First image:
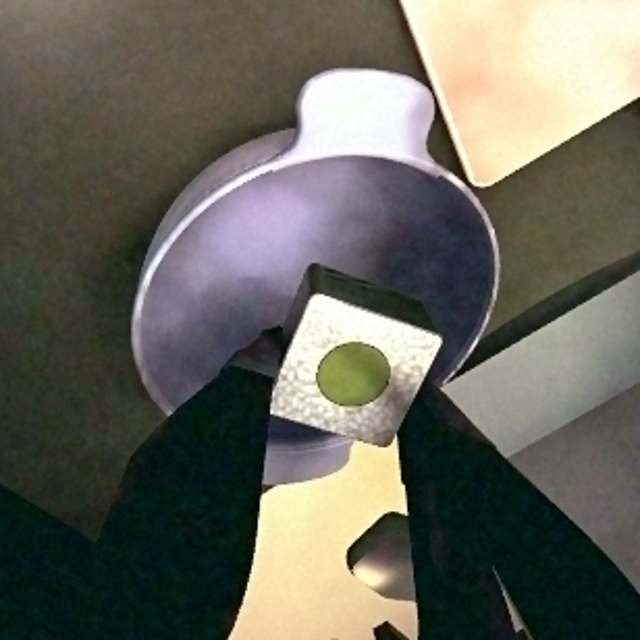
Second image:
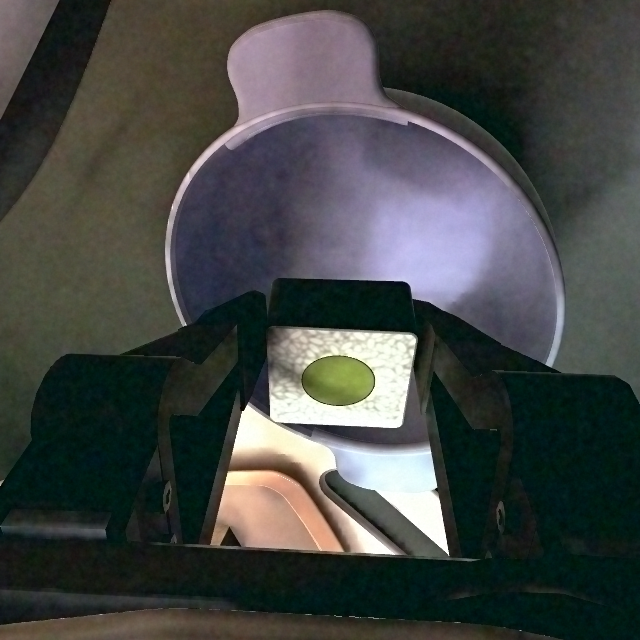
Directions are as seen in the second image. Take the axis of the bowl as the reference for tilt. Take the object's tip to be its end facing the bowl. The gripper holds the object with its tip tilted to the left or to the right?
The tip is tilted to the left.
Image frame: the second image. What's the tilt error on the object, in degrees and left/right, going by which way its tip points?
16° left
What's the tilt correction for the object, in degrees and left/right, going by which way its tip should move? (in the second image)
16° right
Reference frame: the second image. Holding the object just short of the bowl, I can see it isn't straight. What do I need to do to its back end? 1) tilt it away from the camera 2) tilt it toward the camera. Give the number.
2
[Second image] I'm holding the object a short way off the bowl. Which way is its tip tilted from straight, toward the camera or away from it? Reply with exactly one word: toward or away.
toward
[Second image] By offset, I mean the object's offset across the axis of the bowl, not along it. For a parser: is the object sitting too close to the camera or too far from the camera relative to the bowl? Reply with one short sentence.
It is too far from the camera.
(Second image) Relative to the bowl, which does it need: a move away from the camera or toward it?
toward
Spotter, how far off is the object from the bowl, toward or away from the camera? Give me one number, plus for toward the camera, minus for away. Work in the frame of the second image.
-2.6 mm
